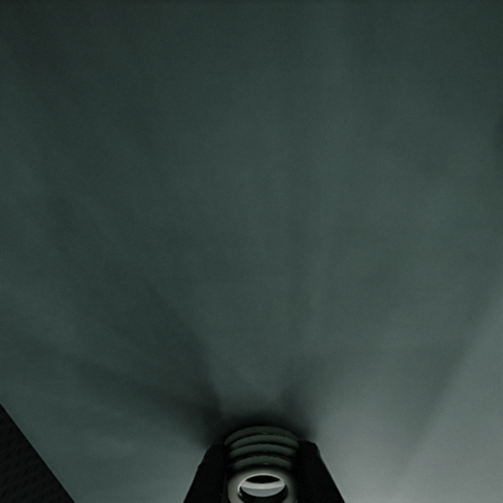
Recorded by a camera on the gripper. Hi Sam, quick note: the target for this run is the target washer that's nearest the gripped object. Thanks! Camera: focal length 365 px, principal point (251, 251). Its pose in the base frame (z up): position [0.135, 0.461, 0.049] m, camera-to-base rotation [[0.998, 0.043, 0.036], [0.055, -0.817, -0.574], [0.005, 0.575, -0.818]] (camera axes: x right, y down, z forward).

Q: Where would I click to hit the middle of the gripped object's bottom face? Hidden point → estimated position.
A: (262, 482)
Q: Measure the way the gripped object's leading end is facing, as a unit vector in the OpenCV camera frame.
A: [0.00, -0.43, 0.90]
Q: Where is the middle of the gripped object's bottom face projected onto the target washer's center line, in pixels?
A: (262, 481)
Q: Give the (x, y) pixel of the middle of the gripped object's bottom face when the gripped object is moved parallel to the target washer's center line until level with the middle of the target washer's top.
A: (262, 473)
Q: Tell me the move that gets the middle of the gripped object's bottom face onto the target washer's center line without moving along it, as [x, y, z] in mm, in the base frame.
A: [0.0, 0.5, 0.0]
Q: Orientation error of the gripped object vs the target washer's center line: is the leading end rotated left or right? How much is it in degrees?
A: 0°
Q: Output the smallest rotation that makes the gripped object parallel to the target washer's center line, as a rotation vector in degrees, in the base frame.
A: [10, 0, 0]
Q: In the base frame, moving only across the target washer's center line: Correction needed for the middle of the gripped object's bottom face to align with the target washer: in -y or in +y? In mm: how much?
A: 0 mm
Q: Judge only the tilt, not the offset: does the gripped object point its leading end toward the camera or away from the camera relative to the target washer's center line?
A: Away
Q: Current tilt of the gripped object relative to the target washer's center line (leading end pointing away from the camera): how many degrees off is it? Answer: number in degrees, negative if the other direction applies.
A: 10
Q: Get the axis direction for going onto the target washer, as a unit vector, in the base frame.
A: [0.00, 0.00, -1.00]
